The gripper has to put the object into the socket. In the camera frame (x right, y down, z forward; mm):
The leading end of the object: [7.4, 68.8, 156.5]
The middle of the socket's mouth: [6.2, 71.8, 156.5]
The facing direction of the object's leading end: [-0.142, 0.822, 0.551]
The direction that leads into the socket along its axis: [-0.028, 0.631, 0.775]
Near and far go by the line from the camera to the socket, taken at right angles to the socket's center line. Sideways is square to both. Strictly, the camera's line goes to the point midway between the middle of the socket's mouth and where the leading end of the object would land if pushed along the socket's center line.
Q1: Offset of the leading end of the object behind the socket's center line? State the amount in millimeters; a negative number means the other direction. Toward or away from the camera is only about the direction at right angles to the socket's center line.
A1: 2.5
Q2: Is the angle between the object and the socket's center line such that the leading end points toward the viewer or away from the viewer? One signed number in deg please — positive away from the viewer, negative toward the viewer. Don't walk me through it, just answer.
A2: -18.0
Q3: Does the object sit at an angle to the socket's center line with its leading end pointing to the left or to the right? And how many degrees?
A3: Left, 2.2°
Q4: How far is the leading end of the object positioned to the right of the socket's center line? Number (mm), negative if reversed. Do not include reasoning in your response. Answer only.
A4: 0.5
